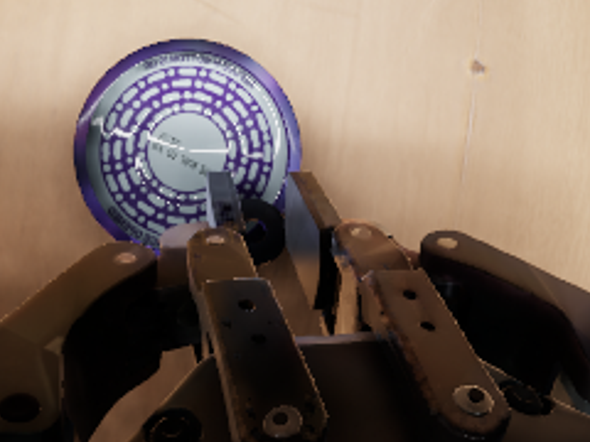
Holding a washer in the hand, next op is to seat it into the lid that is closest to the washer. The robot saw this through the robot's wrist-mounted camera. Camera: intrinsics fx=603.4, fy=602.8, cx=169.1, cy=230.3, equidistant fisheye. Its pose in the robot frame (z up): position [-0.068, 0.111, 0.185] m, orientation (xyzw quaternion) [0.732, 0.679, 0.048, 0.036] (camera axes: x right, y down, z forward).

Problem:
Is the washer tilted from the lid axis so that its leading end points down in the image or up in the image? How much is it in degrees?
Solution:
Hard to tell from this view: probably between 39 deg up and 40 deg down. A closer look or another angle would help.
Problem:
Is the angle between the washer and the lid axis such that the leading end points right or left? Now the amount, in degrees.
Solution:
Hard to tell from this view: probably between 49 deg left and 30 deg right. I'd look again from closer, or from another side.
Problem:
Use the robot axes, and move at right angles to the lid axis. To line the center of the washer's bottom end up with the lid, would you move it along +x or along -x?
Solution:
-x
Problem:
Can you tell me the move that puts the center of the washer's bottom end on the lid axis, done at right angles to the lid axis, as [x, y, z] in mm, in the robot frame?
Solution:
[-24.3, -16.6, 0.0]
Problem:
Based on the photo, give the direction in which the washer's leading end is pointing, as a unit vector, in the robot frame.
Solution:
[0.42, -0.01, -0.91]
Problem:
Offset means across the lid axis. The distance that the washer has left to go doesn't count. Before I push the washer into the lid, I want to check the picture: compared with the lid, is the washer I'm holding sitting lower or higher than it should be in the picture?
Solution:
lower
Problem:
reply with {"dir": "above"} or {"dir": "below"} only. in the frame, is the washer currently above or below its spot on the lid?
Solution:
{"dir": "below"}
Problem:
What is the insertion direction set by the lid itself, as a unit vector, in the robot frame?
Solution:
[0.00, 0.00, -1.00]
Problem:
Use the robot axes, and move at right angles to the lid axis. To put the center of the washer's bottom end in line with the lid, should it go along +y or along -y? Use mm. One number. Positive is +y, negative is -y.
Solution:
-16.6
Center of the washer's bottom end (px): (253, 232)
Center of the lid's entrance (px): (188, 152)
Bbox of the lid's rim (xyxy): [85, 50, 289, 253]
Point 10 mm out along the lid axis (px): (190, 151)
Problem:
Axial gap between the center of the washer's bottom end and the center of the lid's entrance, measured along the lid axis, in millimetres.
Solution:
Unclear when looking along the axis: probably 0 to 18 mm. A look from the side would settle it.
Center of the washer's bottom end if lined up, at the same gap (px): (189, 151)
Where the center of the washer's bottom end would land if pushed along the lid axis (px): (250, 230)
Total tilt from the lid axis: 25 deg
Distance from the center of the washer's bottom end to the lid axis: 29.4 mm
